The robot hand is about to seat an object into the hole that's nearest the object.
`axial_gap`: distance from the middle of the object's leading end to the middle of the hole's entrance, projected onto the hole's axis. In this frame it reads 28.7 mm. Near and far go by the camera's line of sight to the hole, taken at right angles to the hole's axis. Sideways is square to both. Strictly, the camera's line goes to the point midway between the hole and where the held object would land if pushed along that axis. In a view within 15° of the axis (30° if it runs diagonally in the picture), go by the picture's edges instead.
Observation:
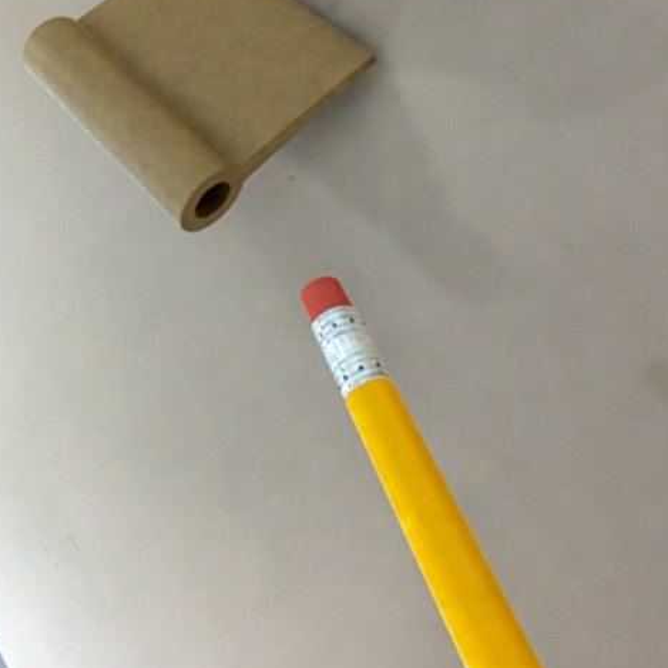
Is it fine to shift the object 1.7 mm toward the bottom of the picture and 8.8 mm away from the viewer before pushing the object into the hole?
Not yet. Swing the object's tail end 17.9° toward the top of the picture and 18.2° away from the viewer, pivoting on its leading end. Then make that move, and push it straight in.
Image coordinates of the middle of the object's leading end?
(319, 288)
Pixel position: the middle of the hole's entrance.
(212, 200)
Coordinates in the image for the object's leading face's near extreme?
(312, 278)
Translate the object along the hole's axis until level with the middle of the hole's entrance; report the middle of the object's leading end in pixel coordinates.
(202, 178)
